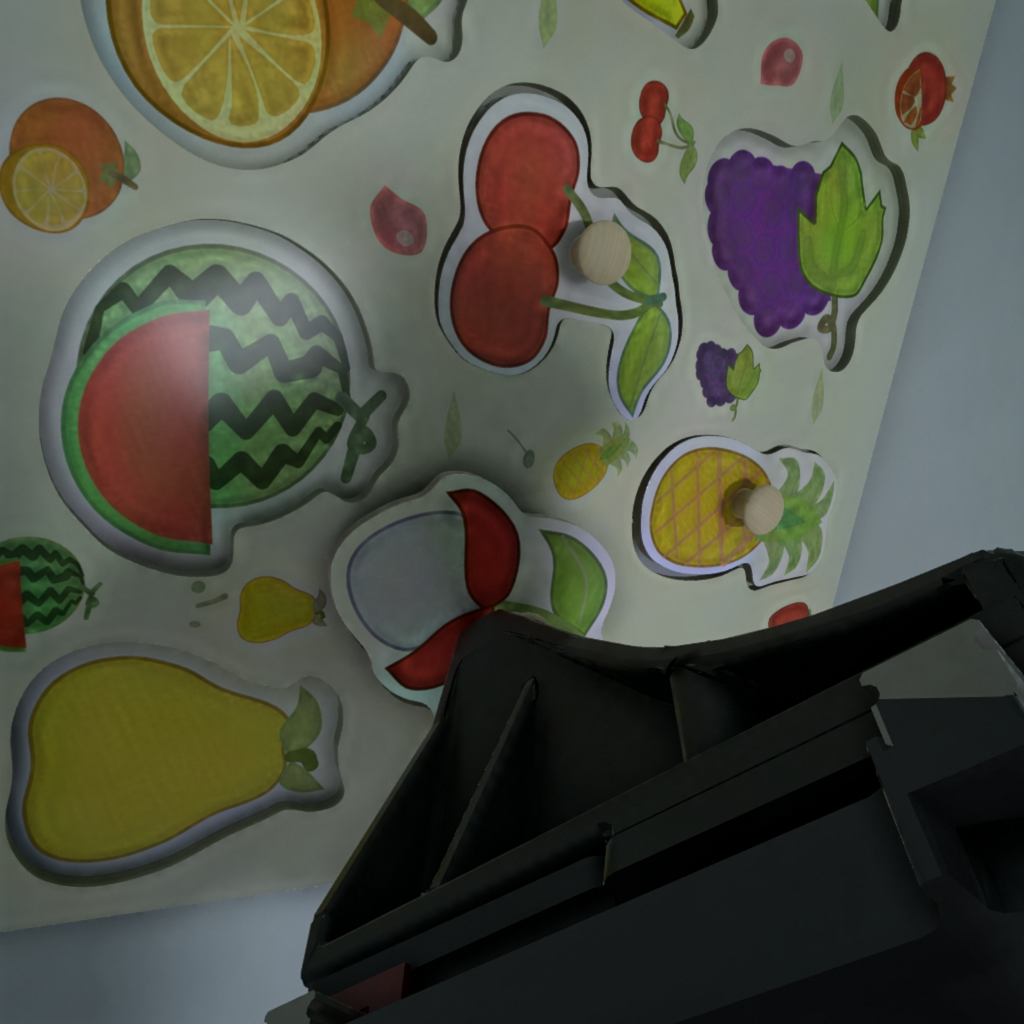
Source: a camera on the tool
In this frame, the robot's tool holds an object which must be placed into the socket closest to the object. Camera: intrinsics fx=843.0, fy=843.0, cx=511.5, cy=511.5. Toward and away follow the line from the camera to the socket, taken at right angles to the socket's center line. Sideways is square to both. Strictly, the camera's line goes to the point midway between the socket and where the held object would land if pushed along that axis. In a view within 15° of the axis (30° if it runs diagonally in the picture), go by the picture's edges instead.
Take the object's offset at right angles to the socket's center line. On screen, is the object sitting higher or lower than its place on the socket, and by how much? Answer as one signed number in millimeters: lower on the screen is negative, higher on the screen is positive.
+1.0 mm

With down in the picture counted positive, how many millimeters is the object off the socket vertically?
-1.0 mm

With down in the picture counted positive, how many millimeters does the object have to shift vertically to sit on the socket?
1.0 mm

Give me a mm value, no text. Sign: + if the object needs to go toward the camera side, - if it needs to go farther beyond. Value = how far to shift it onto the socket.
-5.4

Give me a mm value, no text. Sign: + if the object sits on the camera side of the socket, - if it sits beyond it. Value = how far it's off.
5.4

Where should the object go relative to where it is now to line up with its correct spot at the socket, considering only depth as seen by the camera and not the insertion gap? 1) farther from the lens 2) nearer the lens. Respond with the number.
1

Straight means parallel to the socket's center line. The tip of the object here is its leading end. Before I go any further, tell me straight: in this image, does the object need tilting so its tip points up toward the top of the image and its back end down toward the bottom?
No

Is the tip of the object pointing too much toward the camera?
No

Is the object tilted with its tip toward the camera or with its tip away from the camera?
It's tilted 6° with its tip away from the camera.

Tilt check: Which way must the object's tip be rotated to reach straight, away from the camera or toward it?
The tip must be rotated 6° toward the camera.
